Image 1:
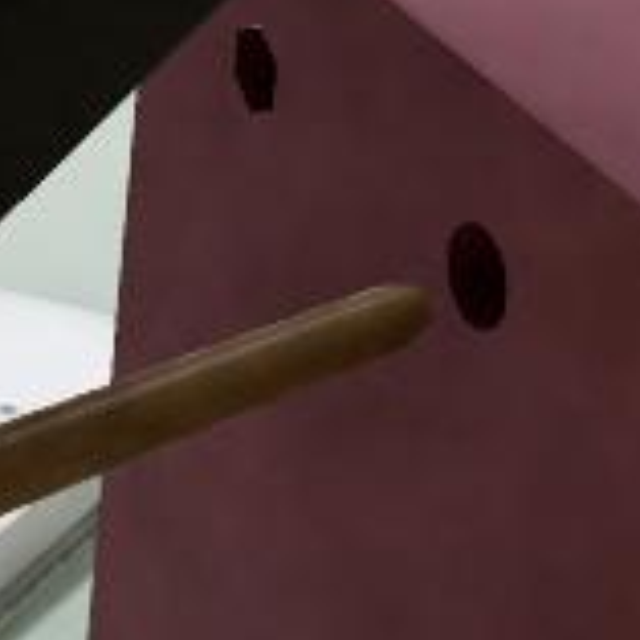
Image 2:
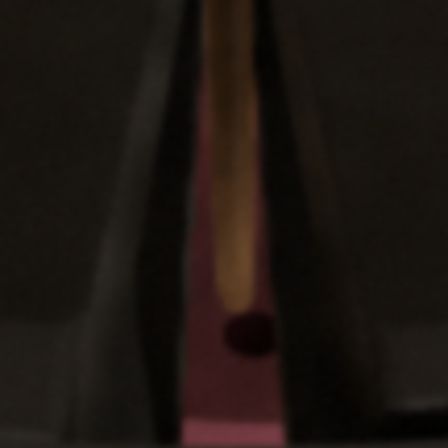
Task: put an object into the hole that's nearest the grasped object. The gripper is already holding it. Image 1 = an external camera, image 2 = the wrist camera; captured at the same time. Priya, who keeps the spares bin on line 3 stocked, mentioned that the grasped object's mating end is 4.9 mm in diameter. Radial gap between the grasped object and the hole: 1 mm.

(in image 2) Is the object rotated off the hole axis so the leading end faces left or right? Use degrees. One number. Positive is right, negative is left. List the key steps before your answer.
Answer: Leading end at (236, 305)
30 mm back along its center line: (231, 78)
If it were straight, that would be at (229, 108)
The difference has a component of 2.8 px right
At about 10.25 px/mm, that's 2.8 / 10.25 = 0.3 mm
Its rear end leans asin(0.3 / 30) = 1° that way, so its leading end points left
=> -1

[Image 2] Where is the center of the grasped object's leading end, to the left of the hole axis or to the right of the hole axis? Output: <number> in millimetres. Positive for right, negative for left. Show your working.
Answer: Leading end at (236, 305), hole at (253, 334)
Gap along the axis ≈ 5.1 mm
Pushed straight in, it lands at (237, 333)
Its miss has a component of 15.9 px left
Scale that way ≈ 8.96 px/mm
Offset = 15.9 / 8.96 = 1.8 mm
=> -1.8

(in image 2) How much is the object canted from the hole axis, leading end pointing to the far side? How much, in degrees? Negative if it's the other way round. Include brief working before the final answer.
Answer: If it were straight, the object would be seen about 40° from end-on
It's seen about 50° from end-on
Its rear end leans 50 - 40 = 10° to the far side, so its leading end points to the near side
=> -10
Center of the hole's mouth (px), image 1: (476, 276)
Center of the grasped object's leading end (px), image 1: (420, 306)
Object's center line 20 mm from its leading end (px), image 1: (102, 429)
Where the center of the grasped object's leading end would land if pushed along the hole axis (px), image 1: (491, 290)
